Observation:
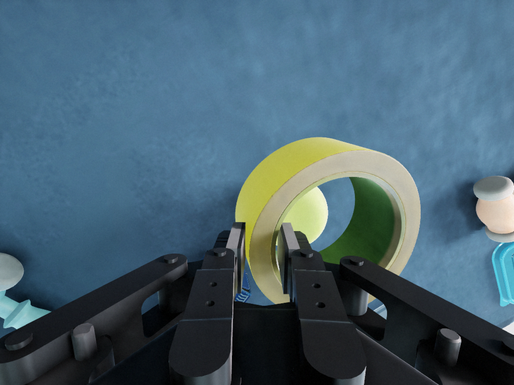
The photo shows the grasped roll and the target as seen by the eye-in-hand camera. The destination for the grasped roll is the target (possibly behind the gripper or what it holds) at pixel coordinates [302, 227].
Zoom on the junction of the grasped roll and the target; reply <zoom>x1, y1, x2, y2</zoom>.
<zoom>190, 90, 410, 310</zoom>
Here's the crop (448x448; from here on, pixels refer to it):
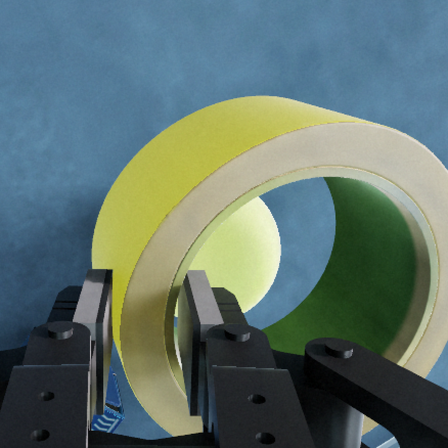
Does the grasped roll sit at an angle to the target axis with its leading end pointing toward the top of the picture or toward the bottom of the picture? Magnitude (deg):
0°
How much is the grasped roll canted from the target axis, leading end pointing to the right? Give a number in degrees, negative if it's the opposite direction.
-3
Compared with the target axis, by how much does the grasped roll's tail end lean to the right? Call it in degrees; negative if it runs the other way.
3
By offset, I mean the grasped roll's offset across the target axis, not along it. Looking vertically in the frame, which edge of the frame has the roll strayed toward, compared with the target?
The top edge
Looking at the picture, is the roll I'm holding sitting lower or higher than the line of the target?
higher
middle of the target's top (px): (228, 279)
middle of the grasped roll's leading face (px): (238, 242)
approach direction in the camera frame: [-0.17, -0.31, 0.94]
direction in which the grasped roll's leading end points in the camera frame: [-0.22, -0.31, 0.92]
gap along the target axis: 14 mm
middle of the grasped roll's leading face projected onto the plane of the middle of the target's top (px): (225, 228)
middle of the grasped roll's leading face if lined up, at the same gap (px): (240, 296)
